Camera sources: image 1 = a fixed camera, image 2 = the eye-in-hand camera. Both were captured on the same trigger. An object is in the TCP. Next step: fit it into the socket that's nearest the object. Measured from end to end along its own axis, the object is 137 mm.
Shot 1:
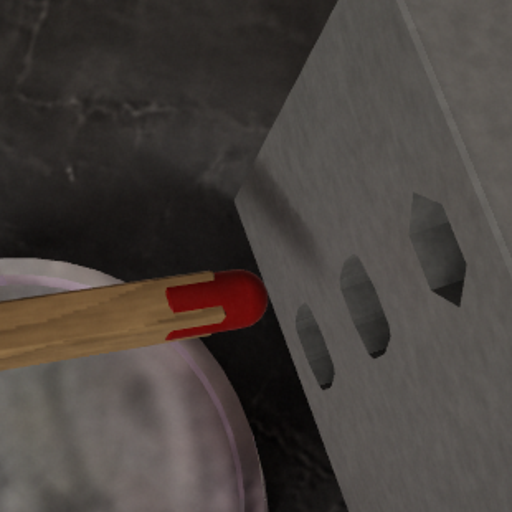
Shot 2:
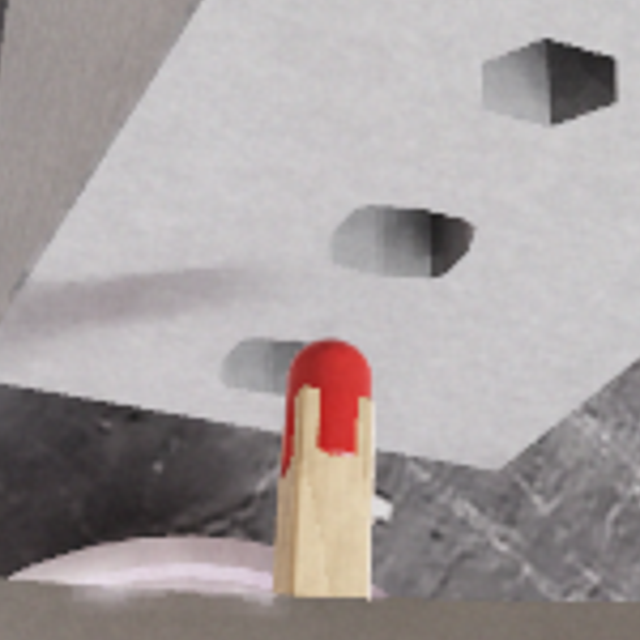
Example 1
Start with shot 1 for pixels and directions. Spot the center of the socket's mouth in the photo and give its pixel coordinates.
[364, 307]
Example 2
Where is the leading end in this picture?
[264, 294]
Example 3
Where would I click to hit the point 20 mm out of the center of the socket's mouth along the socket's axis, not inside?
[211, 357]
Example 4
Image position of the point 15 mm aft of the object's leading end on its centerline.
[151, 312]
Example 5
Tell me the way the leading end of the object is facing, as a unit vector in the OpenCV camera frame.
[0.92, -0.13, 0.37]
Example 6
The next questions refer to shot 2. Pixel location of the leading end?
[331, 348]
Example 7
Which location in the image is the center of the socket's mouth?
[400, 243]
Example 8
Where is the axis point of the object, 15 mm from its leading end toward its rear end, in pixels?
[325, 490]
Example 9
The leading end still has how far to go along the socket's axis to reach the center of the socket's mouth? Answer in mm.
10.6 mm
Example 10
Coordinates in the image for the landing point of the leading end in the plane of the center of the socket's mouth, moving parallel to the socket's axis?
[333, 240]
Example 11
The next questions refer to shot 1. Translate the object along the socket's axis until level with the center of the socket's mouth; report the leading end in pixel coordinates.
[343, 269]
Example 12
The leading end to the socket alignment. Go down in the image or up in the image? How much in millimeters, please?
5.2 mm down
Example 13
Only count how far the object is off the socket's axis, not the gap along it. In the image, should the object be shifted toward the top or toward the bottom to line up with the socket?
Toward the bottom
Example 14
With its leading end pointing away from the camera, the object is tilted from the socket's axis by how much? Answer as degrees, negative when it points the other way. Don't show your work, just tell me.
12
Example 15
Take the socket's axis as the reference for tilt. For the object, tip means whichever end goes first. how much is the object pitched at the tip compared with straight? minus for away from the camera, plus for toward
-12°
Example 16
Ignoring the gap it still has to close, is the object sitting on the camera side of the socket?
No
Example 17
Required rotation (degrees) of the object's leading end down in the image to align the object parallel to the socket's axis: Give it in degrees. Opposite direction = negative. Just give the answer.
-8
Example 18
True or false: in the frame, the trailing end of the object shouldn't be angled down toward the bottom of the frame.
False
